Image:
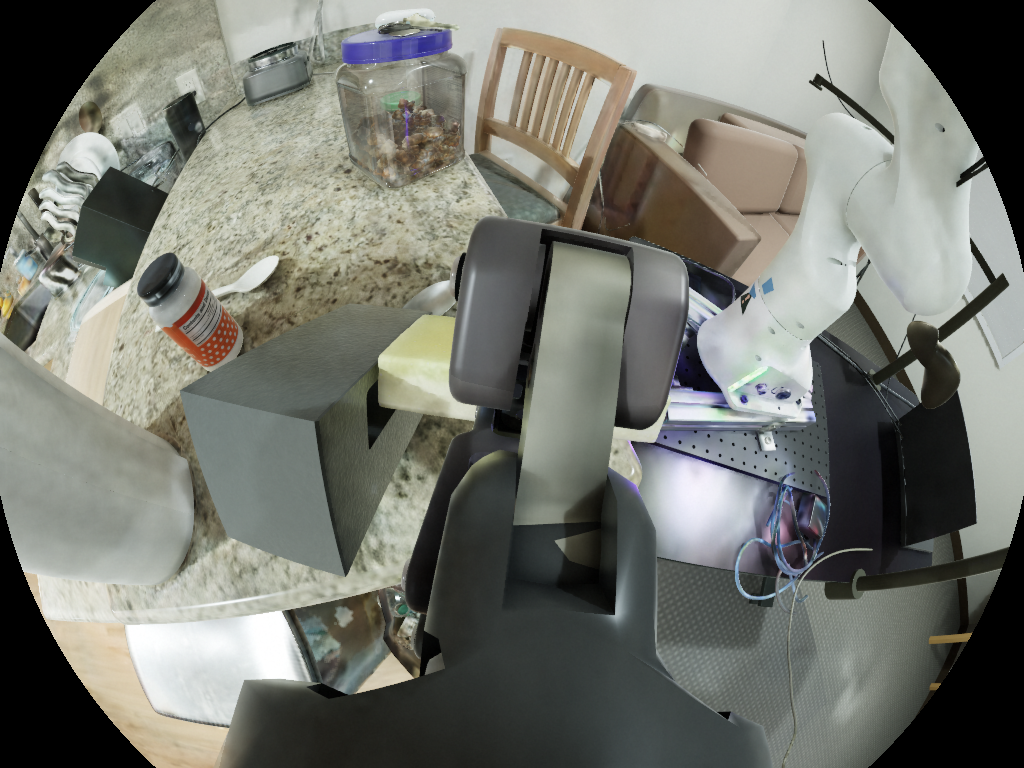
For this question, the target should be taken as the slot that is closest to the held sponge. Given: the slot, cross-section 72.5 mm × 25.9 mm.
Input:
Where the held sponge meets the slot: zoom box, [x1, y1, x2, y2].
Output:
[230, 230, 540, 540]
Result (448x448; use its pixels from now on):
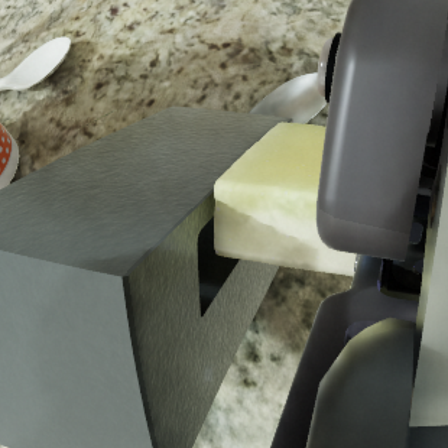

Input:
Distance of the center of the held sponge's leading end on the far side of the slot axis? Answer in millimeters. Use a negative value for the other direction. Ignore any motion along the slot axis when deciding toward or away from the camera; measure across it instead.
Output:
1

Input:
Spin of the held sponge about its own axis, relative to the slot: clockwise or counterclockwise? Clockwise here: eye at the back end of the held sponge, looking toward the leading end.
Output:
Counterclockwise

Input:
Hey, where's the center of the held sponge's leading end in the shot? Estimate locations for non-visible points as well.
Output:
(247,177)

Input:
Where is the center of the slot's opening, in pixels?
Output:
(239,224)

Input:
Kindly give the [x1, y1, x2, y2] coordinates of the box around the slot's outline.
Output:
[196, 156, 270, 319]

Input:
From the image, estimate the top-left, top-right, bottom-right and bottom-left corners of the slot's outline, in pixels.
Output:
(270,156), (267,219), (200,319), (196,233)

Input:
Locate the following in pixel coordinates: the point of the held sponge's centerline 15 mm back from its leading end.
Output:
(292,183)

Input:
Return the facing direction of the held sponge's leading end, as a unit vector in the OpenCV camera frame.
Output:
[-0.99, -0.14, -0.04]

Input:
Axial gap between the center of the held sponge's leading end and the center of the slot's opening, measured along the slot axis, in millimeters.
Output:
0 mm

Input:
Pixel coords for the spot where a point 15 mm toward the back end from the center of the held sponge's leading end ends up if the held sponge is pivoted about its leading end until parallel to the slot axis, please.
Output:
(292,183)

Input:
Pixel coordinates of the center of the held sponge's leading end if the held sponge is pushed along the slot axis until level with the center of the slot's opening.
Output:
(246,177)

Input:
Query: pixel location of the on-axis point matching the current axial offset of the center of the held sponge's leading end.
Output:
(240,224)
